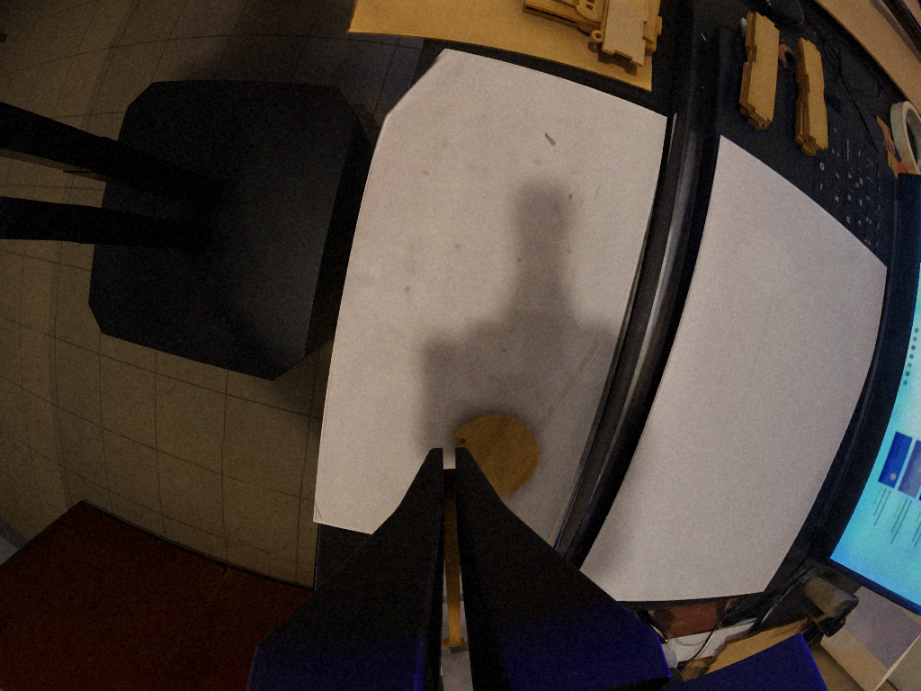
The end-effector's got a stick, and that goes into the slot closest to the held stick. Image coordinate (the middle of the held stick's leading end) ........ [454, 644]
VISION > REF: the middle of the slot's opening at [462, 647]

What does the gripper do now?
Swing the stick's tail end 3 degrees left and 14 degrees away from the camera, pivoting on its leading end. Shift the stick 4 mm right. Then slide it straight in.
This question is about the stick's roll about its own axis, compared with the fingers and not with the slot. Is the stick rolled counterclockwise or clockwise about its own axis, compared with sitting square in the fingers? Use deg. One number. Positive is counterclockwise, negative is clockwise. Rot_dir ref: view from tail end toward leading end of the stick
4
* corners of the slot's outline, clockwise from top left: [447, 644], [475, 640], [476, 649], [449, 653]
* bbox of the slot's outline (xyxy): [447, 640, 476, 653]
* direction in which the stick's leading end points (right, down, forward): [0.01, 0.91, 0.41]
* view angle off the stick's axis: 24 degrees
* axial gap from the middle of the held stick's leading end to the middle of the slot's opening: 3 mm
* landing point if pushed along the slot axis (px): [454, 647]
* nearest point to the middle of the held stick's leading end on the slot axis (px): [461, 643]
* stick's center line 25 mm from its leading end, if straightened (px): [447, 610]
